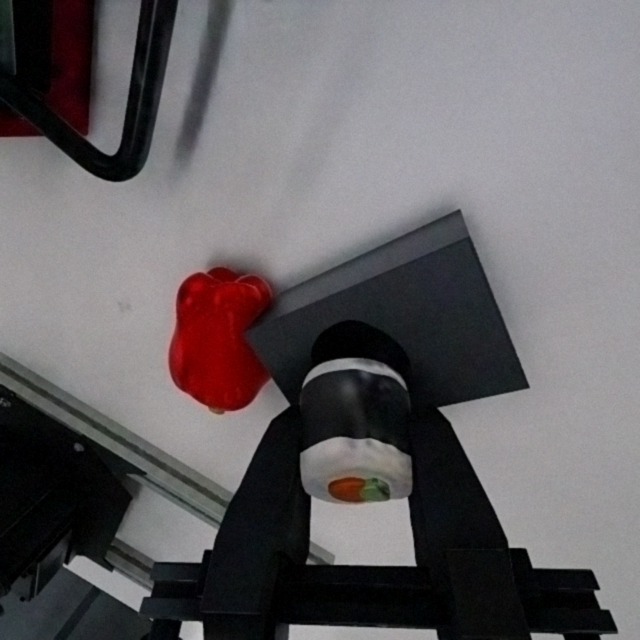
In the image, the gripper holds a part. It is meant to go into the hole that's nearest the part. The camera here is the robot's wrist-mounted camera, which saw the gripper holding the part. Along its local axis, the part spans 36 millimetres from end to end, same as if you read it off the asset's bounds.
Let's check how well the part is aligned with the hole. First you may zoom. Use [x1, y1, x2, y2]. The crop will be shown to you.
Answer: [170, 220, 490, 540]
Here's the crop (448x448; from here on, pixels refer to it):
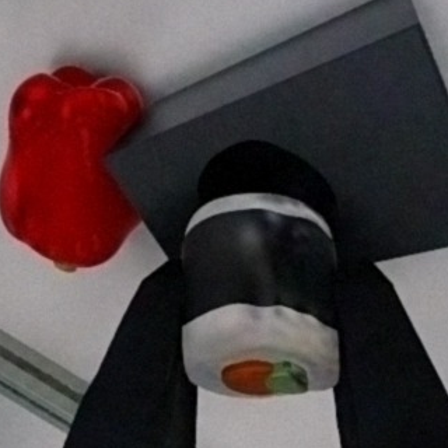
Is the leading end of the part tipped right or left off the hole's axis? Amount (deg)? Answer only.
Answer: Left, 17°
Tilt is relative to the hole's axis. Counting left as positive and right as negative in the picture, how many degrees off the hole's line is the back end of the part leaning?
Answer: -17°
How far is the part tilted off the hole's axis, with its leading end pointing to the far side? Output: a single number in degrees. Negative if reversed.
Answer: -15
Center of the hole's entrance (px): (266, 203)
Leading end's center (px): (257, 230)
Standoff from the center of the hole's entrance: 12.3 mm
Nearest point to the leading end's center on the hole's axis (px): (257, 232)
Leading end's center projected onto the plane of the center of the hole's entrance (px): (266, 202)
